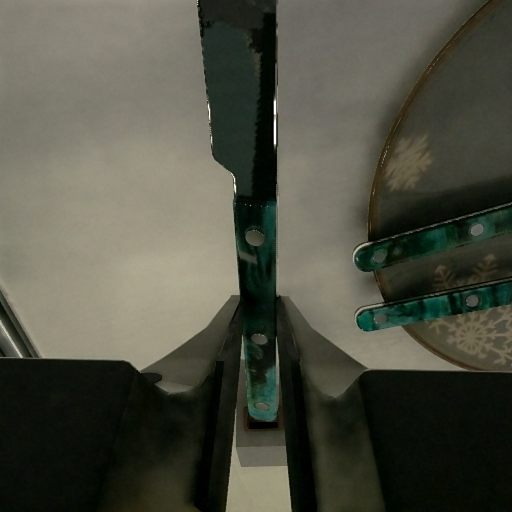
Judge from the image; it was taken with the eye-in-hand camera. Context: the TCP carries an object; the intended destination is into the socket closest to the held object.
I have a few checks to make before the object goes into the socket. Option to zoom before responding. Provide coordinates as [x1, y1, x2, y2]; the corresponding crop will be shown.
[200, 340, 320, 460]
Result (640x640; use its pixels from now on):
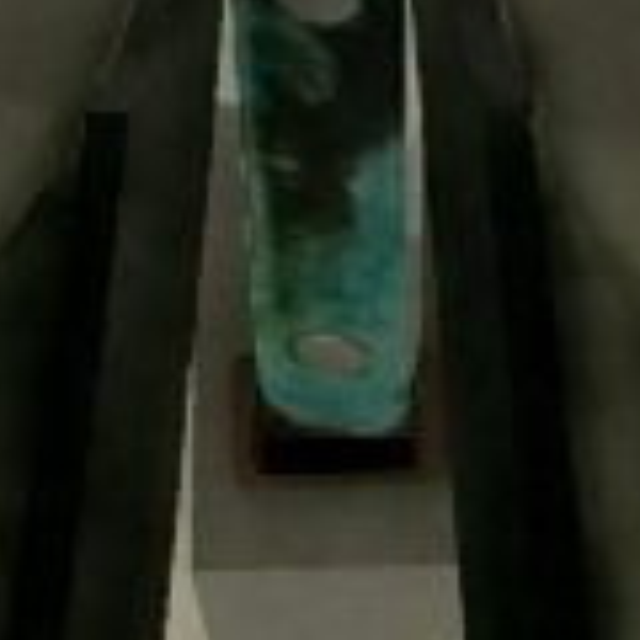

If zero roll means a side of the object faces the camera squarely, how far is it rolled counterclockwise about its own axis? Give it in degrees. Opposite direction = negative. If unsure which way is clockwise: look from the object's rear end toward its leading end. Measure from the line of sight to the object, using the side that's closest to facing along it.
-13

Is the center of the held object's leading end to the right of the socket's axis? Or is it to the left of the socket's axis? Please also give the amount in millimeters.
right, 0.5 mm

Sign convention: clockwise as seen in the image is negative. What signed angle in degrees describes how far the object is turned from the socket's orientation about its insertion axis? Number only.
-13

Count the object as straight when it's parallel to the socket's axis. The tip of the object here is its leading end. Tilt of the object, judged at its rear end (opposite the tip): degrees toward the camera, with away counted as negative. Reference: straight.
-13°

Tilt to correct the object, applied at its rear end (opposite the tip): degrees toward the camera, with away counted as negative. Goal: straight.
13°

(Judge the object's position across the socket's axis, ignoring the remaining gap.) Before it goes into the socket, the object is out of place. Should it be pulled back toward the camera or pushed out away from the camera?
Pulled back

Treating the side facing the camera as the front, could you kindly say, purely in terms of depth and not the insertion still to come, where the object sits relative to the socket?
Behind it
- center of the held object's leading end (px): (340, 393)
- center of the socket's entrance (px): (336, 417)
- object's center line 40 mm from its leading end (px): (332, 118)
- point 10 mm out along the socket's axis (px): (334, 382)
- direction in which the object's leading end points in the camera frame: [0.03, 0.77, 0.64]
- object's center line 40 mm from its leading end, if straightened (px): (334, 228)
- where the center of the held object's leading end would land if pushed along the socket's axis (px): (341, 396)
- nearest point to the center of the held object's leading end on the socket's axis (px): (335, 414)
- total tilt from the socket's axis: 13°
